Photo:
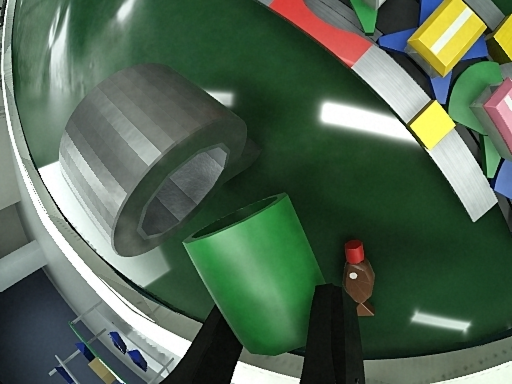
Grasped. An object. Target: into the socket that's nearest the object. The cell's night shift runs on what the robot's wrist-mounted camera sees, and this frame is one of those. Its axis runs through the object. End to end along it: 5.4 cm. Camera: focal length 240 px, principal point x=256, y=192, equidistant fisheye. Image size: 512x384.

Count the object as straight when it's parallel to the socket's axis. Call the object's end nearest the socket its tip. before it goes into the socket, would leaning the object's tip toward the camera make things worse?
yes
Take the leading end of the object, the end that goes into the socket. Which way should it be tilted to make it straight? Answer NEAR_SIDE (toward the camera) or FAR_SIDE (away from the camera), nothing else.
FAR_SIDE
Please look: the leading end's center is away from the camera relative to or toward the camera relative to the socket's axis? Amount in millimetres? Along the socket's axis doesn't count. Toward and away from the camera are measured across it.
Away, 1.9 mm
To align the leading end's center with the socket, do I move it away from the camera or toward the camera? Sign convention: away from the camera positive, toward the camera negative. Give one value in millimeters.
-1.9
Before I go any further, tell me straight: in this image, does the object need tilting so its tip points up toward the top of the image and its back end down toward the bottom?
No
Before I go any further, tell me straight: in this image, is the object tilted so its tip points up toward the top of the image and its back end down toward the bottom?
Yes
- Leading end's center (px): x=234, y=216
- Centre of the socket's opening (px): x=186, y=194
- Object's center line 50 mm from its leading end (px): x=282, y=313
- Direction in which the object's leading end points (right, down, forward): [-0.42, -0.91, -0.05]
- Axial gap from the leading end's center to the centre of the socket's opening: 20.8 mm
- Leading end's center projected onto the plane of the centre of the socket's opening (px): x=198, y=183
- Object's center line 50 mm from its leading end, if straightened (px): x=324, y=294
